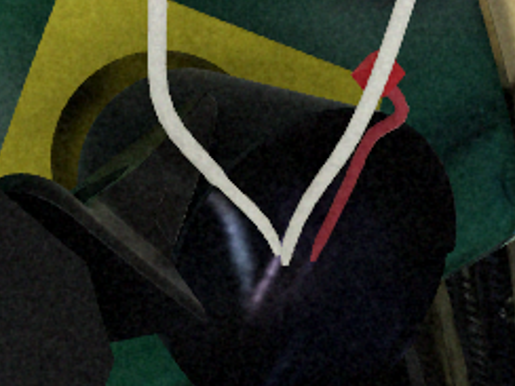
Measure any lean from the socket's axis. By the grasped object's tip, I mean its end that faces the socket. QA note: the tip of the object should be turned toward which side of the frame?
Right
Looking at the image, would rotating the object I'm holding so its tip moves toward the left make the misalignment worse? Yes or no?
Yes
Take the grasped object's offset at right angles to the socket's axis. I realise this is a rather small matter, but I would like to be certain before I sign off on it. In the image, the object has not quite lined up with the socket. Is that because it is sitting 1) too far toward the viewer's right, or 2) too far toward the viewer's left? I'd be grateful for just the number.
1
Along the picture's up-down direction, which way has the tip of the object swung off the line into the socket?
Upward
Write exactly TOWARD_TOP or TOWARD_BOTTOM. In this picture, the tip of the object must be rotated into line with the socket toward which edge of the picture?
TOWARD_BOTTOM
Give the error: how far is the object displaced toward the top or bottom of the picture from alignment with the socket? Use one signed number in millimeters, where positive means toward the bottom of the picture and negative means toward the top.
+3 mm
